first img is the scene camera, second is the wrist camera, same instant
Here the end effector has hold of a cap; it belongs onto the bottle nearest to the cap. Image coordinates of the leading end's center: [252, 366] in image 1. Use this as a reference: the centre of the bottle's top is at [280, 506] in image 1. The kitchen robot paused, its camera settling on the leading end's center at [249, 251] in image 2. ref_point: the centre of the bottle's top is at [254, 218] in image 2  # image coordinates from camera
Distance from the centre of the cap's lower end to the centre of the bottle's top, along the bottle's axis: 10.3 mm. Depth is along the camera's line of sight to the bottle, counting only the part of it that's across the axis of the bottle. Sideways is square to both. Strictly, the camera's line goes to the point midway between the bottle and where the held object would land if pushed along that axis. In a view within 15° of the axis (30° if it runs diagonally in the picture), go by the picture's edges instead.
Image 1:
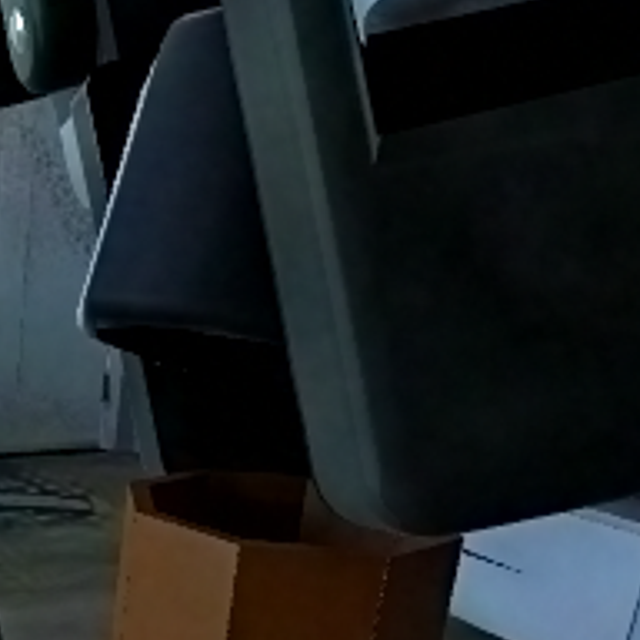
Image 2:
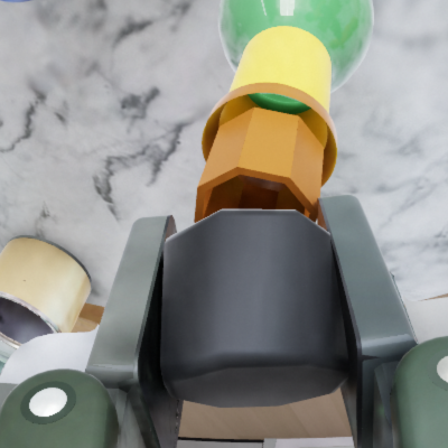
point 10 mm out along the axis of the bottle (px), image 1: [301, 372]
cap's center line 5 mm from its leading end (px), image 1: [273, 298]
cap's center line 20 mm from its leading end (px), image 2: [257, 379]
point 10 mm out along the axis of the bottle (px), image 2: [244, 261]
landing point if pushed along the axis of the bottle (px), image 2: [259, 205]
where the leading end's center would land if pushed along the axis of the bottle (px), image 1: [233, 501]

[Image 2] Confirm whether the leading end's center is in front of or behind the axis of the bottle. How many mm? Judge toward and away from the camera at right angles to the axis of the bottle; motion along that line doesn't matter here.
in front, 3.1 mm

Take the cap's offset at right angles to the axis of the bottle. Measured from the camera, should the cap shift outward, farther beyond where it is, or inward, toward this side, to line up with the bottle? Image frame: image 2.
Outward

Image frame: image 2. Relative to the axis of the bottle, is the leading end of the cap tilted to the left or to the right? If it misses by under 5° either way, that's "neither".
left

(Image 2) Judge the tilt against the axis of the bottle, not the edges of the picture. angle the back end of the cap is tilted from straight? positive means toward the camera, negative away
-11°

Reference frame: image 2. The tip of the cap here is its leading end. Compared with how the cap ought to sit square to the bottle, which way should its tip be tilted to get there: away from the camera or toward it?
Away from the camera
